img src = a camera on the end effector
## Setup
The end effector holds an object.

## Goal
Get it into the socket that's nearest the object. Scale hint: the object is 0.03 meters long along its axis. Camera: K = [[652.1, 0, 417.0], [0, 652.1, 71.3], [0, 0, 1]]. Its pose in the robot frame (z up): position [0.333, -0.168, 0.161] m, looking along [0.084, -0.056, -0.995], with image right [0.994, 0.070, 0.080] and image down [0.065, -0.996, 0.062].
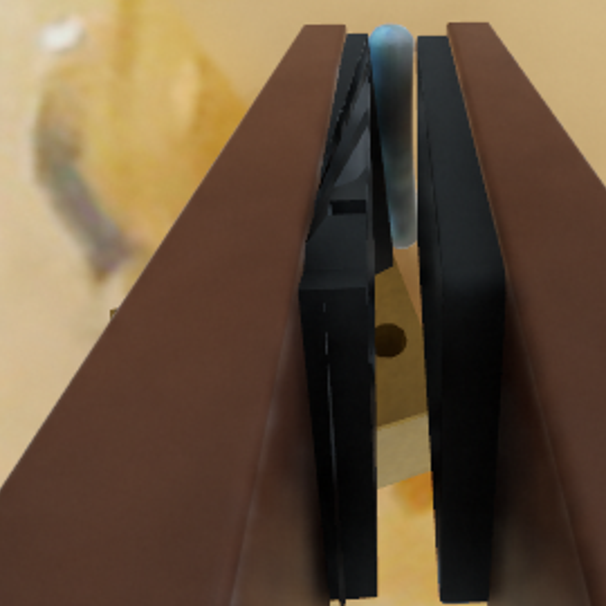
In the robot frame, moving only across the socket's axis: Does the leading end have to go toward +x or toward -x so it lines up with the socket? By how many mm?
+x, 0.1 mm

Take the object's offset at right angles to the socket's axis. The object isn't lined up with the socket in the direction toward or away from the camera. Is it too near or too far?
Too near

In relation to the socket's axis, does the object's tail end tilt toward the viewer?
no

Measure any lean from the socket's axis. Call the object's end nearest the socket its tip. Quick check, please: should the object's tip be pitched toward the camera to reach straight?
No

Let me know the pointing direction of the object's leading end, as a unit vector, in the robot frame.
[0.12, -0.87, -0.47]

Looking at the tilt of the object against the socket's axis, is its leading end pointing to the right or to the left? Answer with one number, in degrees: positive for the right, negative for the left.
8

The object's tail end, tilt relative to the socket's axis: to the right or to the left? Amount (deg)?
left, 8°

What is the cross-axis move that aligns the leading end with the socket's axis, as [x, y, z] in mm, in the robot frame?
[0.1, 1.0, -1.5]
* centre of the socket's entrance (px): (387, 340)
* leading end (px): (401, 240)
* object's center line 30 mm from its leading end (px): (390, 29)
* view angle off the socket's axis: 31°
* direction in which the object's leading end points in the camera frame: [0.02, 0.85, 0.53]
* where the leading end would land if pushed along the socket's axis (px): (386, 351)
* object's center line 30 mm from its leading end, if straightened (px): (429, 42)
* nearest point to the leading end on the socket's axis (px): (402, 229)
